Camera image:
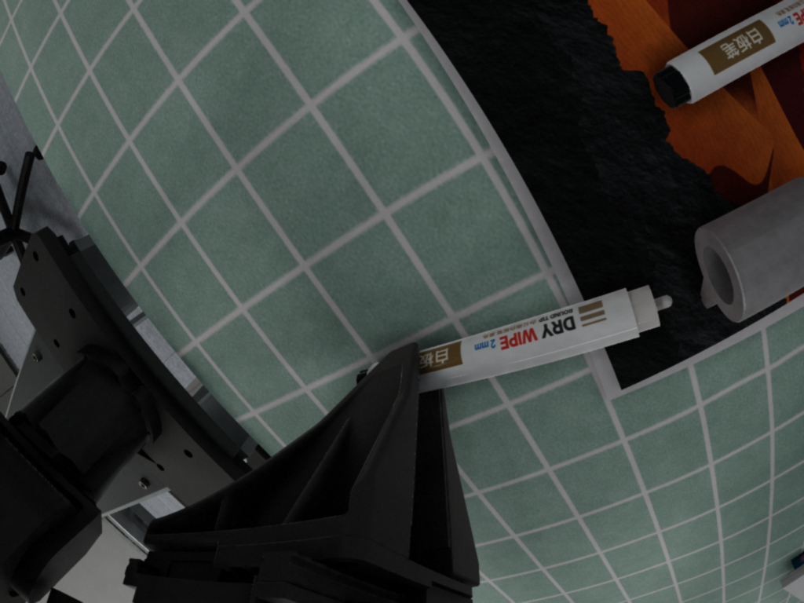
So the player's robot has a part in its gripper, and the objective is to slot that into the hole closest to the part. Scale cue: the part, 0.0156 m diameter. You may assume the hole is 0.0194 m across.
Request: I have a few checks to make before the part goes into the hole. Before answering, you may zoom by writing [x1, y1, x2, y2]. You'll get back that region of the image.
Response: [450, 140, 770, 460]
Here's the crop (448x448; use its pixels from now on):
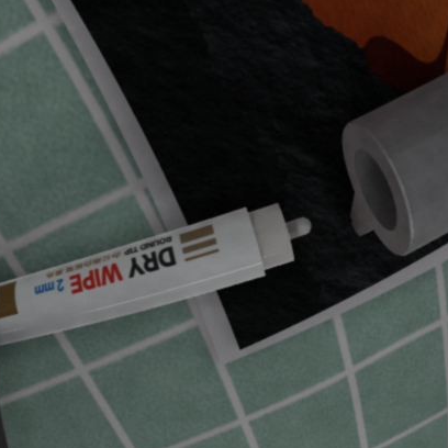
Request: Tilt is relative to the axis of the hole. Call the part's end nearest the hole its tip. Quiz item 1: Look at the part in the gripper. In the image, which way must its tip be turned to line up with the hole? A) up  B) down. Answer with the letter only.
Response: A
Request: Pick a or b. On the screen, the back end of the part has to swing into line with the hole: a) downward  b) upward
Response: a
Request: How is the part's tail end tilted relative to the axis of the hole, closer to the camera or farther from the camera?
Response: farther
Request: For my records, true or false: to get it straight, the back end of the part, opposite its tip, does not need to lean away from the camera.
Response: True
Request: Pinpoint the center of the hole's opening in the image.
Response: (375, 189)
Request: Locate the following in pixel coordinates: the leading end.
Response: (310, 223)
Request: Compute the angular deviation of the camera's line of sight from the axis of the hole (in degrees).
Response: 71
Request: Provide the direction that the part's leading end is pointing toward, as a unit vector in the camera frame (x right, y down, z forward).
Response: [0.83, -0.29, -0.48]
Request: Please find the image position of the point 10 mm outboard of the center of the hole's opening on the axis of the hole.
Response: (338, 208)
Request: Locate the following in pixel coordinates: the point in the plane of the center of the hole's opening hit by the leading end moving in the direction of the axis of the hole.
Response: (375, 191)
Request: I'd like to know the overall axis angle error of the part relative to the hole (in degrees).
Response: 9
